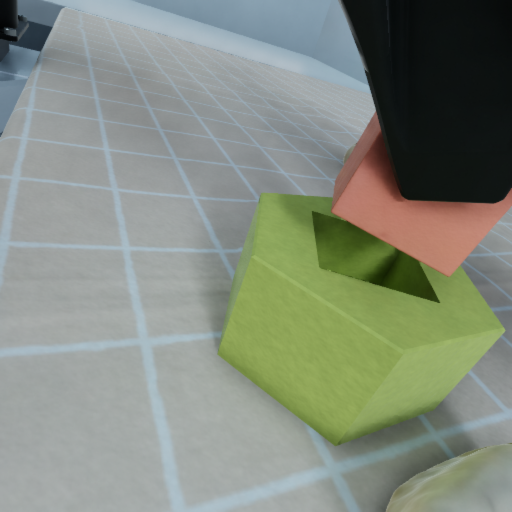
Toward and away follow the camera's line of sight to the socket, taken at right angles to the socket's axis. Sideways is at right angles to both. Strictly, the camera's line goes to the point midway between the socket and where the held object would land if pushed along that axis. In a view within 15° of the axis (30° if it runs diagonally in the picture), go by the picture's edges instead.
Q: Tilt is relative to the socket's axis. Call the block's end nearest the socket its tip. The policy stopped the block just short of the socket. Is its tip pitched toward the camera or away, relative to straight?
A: Its tip is pitched toward the camera.
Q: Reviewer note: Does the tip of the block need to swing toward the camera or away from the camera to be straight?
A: The tip needs to swing 6° away from the camera.
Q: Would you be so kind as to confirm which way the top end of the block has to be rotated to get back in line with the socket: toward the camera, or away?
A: Toward
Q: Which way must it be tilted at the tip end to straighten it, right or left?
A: right
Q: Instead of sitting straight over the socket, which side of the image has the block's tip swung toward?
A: Left
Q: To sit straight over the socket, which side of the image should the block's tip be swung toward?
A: Right
